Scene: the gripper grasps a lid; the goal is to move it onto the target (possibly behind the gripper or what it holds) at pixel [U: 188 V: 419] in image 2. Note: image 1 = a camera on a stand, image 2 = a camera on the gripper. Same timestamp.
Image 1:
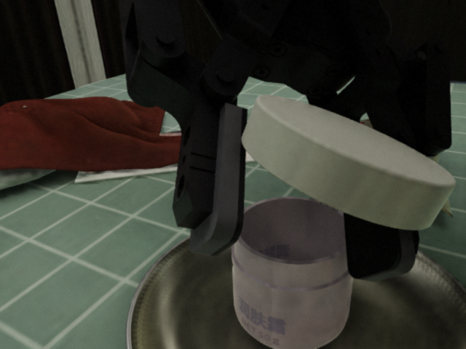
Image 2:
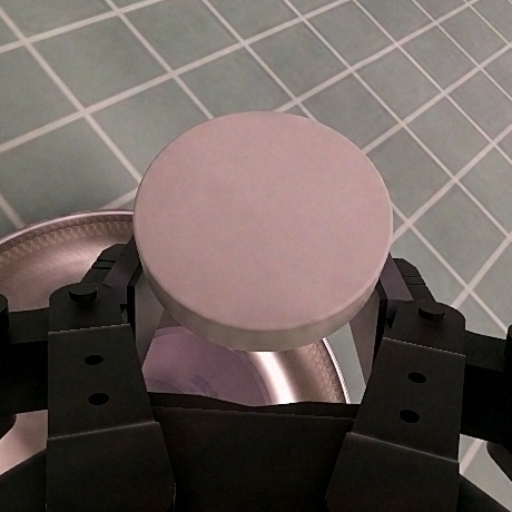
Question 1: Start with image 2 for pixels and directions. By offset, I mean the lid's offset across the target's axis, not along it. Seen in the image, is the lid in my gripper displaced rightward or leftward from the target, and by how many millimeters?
Rightward, 2.3 mm
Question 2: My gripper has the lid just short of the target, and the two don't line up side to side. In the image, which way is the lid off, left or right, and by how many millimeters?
Right, 2.3 mm
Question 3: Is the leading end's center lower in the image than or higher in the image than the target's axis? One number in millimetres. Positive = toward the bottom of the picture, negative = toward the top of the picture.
-30.8
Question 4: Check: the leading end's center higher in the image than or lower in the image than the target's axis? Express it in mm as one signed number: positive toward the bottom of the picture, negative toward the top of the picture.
-30.8
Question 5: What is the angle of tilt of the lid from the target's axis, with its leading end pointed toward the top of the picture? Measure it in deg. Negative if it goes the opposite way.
-1
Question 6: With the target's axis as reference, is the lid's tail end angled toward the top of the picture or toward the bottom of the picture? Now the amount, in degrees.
up, 1°
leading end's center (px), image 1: (333, 172)
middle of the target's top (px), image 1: (293, 225)
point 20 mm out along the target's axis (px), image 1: (294, 178)
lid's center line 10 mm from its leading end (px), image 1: (350, 138)
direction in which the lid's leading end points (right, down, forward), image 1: [-0.34, 0.87, 0.35]
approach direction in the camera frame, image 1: [0.04, 0.89, 0.45]
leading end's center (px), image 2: (261, 235)
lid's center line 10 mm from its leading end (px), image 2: (263, 210)
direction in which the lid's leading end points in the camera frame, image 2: [-0.01, 0.57, 0.82]
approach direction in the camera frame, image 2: [-0.40, 0.51, 0.76]
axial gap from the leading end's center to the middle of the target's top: 37.1 mm
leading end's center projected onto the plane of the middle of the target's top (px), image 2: (203, 299)
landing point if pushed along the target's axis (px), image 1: (325, 280)
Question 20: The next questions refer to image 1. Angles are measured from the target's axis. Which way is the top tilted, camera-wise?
Away from the camera.
